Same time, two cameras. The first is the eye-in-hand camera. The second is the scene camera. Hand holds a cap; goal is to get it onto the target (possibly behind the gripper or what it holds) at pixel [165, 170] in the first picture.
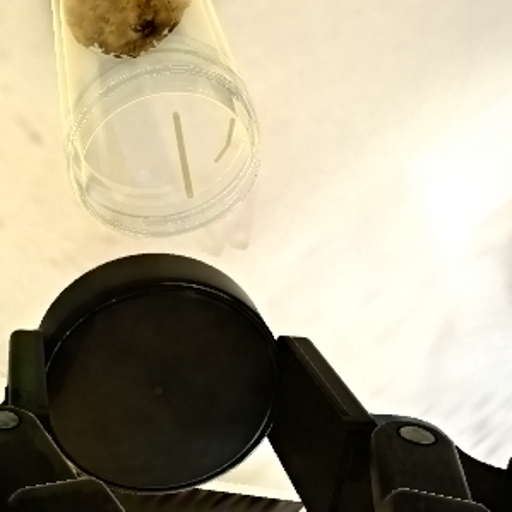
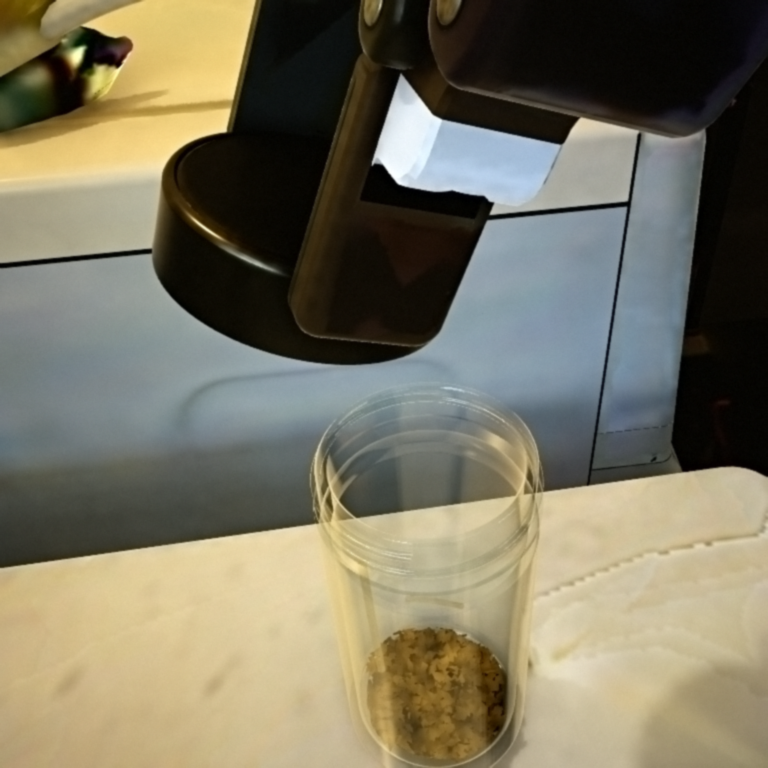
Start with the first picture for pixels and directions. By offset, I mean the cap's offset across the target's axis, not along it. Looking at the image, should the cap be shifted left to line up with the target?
No
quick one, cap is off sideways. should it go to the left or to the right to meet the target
to the right
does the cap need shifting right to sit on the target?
yes
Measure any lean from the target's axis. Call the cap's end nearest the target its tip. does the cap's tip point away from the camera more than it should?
yes
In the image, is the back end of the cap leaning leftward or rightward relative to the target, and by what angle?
Rightward, 5°
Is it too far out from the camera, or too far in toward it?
Too far out from the camera, 16.5 mm.
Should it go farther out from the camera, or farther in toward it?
Farther in toward the camera, 16.5 mm.
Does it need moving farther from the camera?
No.
